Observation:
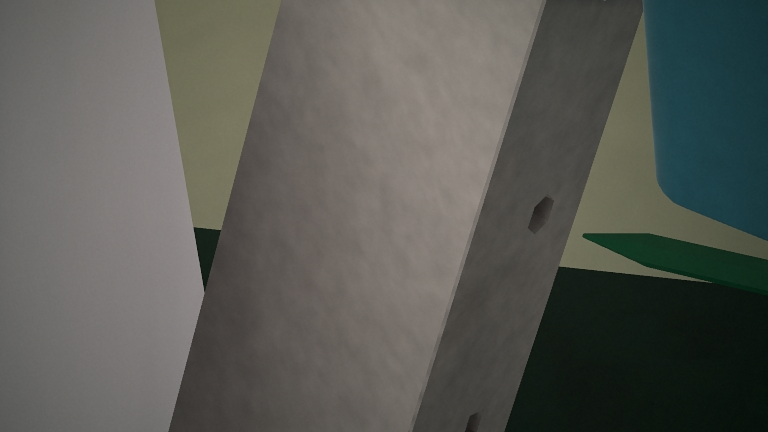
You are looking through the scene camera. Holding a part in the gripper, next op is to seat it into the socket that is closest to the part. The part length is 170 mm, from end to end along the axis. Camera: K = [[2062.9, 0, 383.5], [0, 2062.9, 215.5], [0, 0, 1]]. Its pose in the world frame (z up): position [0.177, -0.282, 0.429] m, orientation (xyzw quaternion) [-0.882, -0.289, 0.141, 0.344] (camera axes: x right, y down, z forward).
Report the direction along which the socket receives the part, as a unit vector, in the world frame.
[-1.00, 0.00, 0.00]
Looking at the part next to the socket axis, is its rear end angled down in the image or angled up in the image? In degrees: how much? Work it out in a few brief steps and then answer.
Leading end at (583, 235)
30 mm back along its center line: (699, 262)
If it were straight, that would be at (704, 295)
The difference has a component of 27.7 px up in the image
At about 4.87 px/mm, that's 27.7 / 4.87 = 5.7 mm
Its rear end leans asin(5.7 / 30) = 11° that way, so its leading end points down in the image
=> Up, 11 degrees
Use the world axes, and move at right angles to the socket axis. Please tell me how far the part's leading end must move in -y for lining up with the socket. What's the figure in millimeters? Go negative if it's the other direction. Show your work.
Move down in the image ≈ 0.0 mm, along [0.00, -0.79, -0.62]
Move away from the camera ≈ -3.3 mm, along [0.00, 0.62, -0.79]
y: 0.0 × -0.79 + -3.3 × 0.62 = -2.0 mm
=> 2.0
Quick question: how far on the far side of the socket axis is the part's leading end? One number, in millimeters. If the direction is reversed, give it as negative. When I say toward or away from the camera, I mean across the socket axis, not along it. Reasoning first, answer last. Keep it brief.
Leading end at (583, 235), socket at (541, 214)
Gap along the axis ≈ 9.6 mm
Pushed straight in, it lands at (546, 216)
Its miss has a component of 5.9 px away from the camera
Scale that way ≈ 1.79 px/mm
Offset = 5.9 / 1.79 = 3.3 mm
=> 3.3
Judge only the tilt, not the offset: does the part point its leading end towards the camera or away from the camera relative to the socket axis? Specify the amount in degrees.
Away, 16 degrees
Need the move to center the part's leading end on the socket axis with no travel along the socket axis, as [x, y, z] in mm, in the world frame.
[0.0, -2.0, 2.6]
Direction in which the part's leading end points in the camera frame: [-0.72, -0.17, 0.67]
